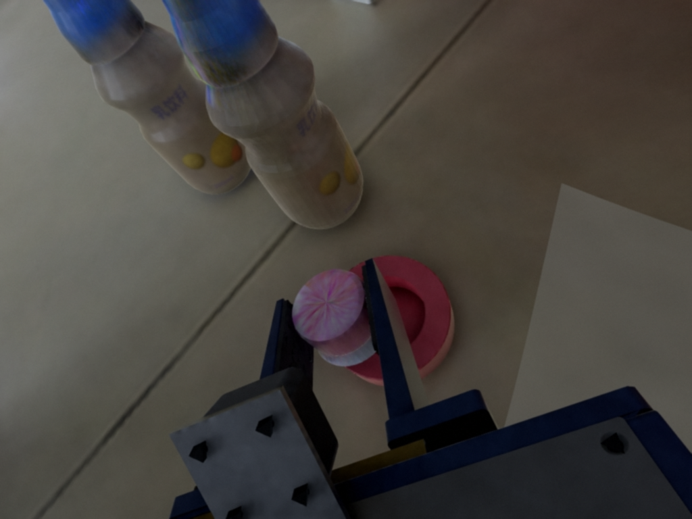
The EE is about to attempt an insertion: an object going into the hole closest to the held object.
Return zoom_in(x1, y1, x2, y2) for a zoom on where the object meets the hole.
zoom_in(230, 230, 440, 440)
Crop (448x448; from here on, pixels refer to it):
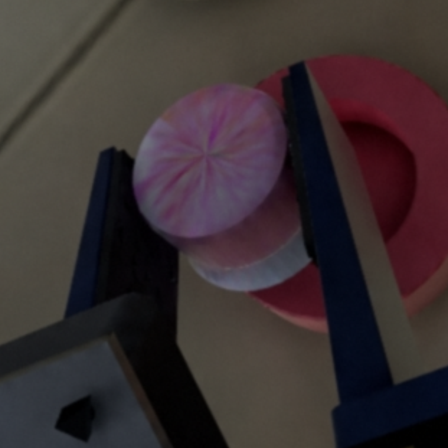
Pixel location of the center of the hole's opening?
(329, 178)
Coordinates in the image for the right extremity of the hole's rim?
(416, 169)
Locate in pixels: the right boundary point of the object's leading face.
(339, 193)
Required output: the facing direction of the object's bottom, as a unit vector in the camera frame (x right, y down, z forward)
[0.41, 0.53, 0.75]
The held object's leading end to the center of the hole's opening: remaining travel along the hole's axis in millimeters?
17 mm
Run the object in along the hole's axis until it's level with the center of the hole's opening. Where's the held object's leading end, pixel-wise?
(278, 227)
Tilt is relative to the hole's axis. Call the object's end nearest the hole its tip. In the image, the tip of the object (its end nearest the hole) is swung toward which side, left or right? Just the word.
right
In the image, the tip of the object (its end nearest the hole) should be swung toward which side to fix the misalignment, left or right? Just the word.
left
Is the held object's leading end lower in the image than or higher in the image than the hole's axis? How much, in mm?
Lower, 11 mm
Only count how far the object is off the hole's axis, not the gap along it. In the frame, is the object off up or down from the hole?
down
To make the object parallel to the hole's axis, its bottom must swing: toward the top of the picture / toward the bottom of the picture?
Up
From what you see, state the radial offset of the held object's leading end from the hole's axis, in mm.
17 mm
